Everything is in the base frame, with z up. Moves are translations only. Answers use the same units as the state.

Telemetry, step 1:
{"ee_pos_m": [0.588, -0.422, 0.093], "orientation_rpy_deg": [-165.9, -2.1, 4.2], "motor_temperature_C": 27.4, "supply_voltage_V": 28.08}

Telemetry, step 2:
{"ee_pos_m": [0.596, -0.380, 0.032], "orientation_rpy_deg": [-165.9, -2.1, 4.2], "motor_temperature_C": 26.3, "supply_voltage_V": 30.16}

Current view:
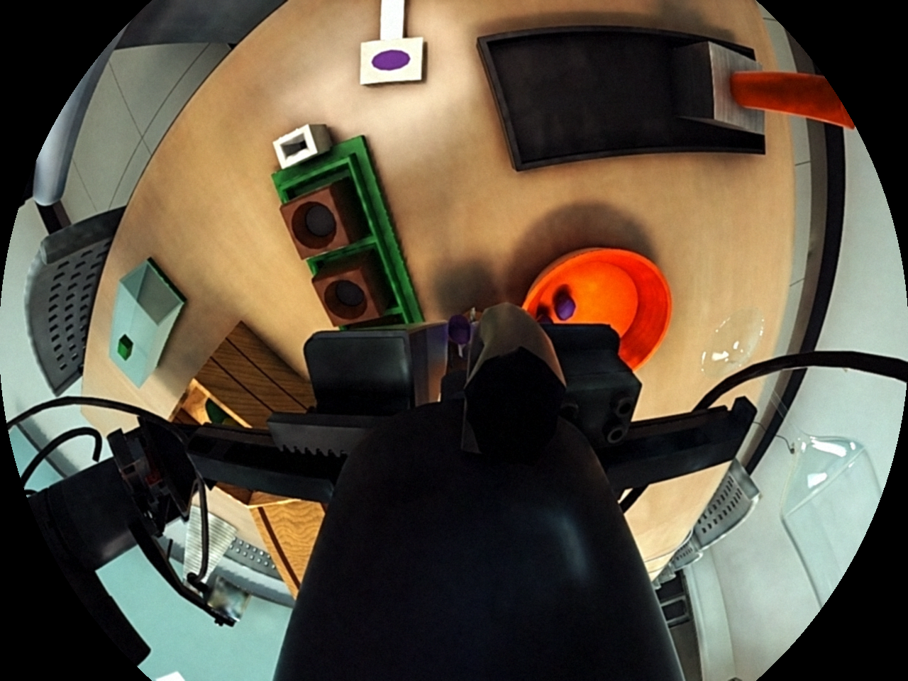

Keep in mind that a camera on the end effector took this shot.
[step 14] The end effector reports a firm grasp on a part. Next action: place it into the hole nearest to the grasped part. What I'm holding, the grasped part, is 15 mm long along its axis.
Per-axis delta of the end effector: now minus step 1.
[0.008, 0.042, -0.061]
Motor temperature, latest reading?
26.3 C
